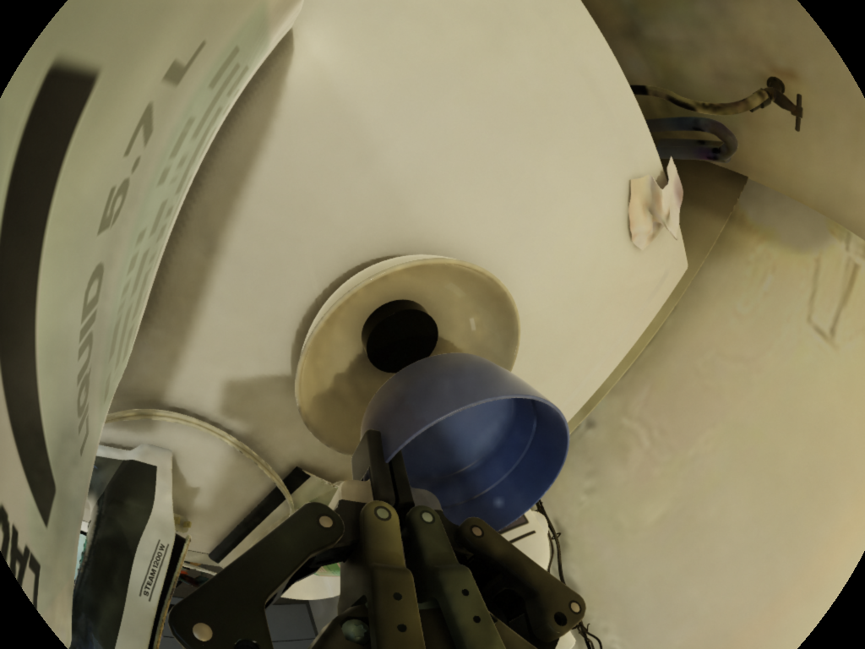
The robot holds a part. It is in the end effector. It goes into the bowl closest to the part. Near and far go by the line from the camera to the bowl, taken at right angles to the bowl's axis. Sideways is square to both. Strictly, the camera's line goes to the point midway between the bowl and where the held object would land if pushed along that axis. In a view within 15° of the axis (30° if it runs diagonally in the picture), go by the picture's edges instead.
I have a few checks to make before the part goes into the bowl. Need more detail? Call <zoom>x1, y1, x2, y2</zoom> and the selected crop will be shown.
<zoom>170, 220, 570, 620</zoom>
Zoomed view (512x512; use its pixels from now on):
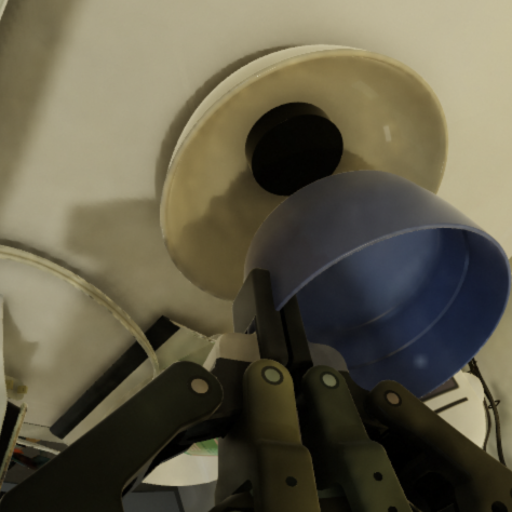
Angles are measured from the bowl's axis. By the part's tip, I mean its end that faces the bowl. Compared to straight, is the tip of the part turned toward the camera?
No
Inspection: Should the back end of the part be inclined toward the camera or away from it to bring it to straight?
The back end should be inclined 12.0° away from the camera.
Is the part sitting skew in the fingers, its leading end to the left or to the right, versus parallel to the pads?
left
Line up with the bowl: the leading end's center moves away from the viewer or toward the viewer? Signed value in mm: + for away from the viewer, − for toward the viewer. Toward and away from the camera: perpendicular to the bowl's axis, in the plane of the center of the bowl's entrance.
-23.8
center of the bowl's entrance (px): [319, 203]
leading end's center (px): [347, 260]
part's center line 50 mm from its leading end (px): [394, 337]
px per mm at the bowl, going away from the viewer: 1.5
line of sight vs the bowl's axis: 46.8°
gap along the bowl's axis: 17.6 mm
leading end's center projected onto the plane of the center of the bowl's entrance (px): [331, 235]
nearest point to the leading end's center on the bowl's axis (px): [335, 229]
